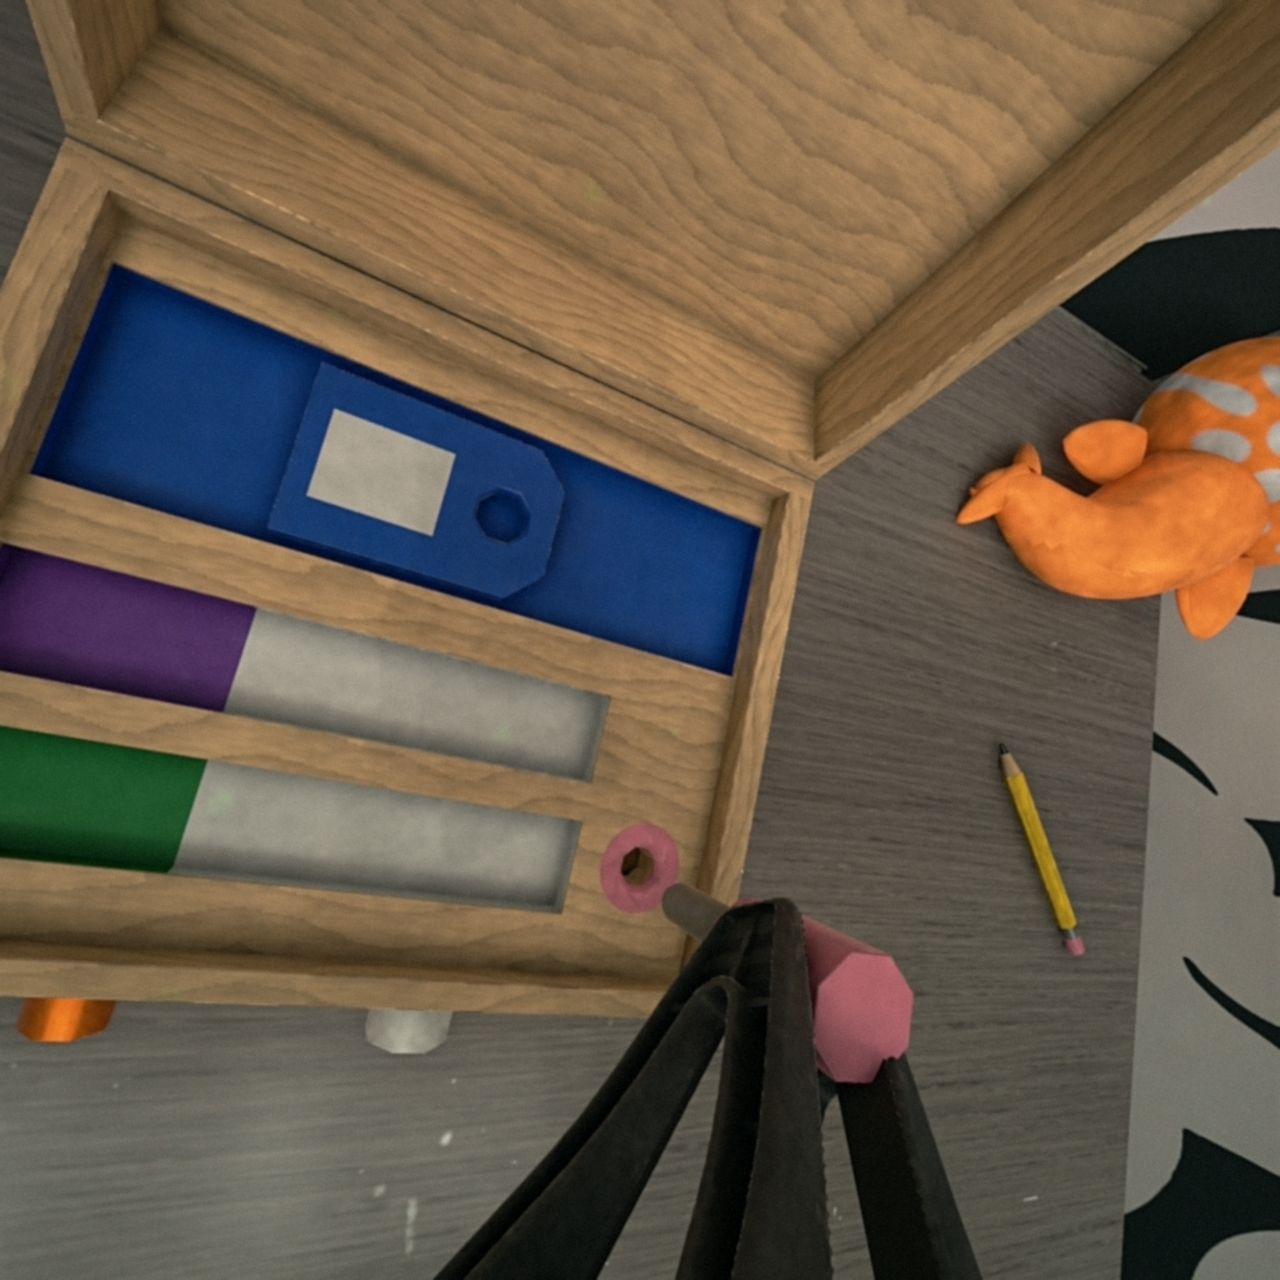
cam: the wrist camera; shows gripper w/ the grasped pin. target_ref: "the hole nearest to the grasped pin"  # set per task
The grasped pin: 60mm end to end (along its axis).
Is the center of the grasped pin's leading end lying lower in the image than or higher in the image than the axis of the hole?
Higher

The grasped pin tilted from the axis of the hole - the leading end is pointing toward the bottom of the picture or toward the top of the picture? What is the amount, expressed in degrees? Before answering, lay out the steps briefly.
Leading end at (672, 898)
50 mm back along its center line: (816, 987)
If it were straight, that would be at (837, 1008)
The difference has a component of 25.8 px toward the top of the picture
At about 7.4 px/mm, that's 25.8 / 7.4 = 3.5 mm
Its tail end leans asin(3.5 / 50) = 4° that way, so its leading end points toward the bottom of the picture
So: Down, 4°

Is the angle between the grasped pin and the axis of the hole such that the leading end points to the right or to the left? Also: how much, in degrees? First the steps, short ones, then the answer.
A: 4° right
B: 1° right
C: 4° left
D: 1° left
Leading end at (672, 898)
50 mm back along its center line: (816, 987)
If it were straight, that would be at (837, 1008)
The difference has a component of 20.4 px to the left
At about 5.82 px/mm, that's 20.4 / 5.82 = 3.5 mm
Its tail end leans asin(3.5 / 50) = 4° that way, so its leading end points to the right
So: A
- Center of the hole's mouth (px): (640, 867)
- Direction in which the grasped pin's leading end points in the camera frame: [-0.35, 0.13, 0.93]

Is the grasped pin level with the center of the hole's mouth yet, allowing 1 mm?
No
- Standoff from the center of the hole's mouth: 26.1 mm
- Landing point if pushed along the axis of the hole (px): (623, 865)
